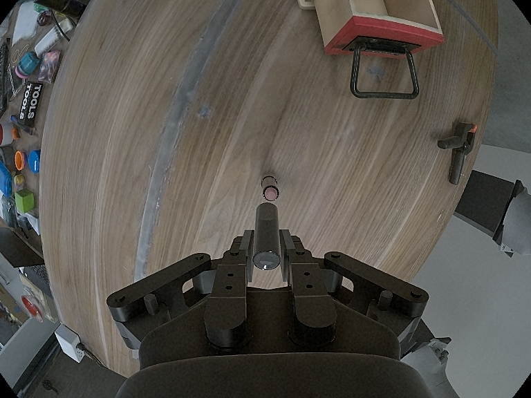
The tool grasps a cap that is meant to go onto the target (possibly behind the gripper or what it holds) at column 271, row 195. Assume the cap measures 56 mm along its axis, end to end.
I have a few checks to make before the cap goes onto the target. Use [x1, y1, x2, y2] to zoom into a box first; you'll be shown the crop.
[220, 160, 320, 260]
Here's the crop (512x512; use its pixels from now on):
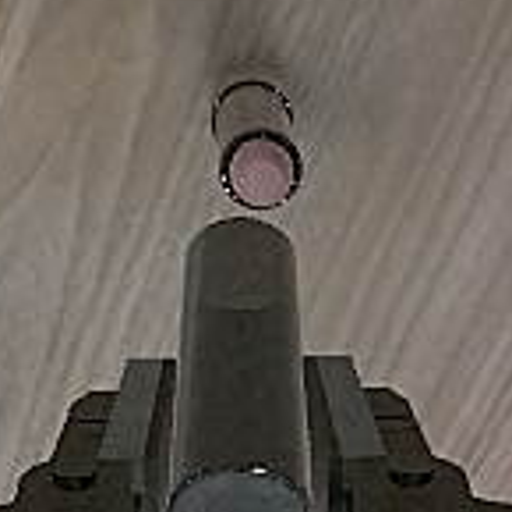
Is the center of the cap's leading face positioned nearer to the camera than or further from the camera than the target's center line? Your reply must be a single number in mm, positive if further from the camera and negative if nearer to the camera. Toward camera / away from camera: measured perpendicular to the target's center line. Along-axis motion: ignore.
6.2
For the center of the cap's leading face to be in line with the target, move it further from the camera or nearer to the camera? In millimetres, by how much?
Nearer, 6.2 mm
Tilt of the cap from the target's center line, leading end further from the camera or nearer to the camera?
Nearer
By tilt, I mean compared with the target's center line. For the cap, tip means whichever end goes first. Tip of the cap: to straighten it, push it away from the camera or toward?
Away
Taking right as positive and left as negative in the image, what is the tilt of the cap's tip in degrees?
4°
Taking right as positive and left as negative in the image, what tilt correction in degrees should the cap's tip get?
-4°
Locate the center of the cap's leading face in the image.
(240, 265)
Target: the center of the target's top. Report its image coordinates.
(263, 180)
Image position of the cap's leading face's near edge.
(232, 217)
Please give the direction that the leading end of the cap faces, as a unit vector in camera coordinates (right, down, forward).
[0.01, -0.51, 0.86]
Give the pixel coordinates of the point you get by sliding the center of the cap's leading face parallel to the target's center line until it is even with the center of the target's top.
(236, 217)
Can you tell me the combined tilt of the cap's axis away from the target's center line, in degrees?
13 degrees
